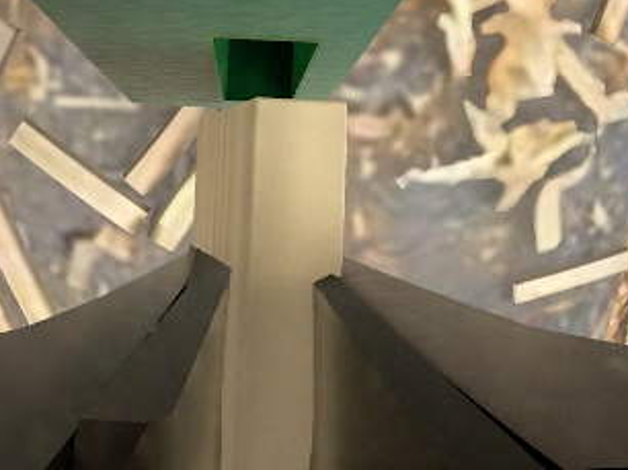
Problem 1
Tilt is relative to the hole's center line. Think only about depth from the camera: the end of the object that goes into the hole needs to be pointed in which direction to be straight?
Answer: Away from the camera
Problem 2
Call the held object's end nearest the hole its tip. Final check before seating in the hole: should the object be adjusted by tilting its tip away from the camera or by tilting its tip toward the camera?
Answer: It should be adjusted by tilting its tip 4.3° away from the camera.
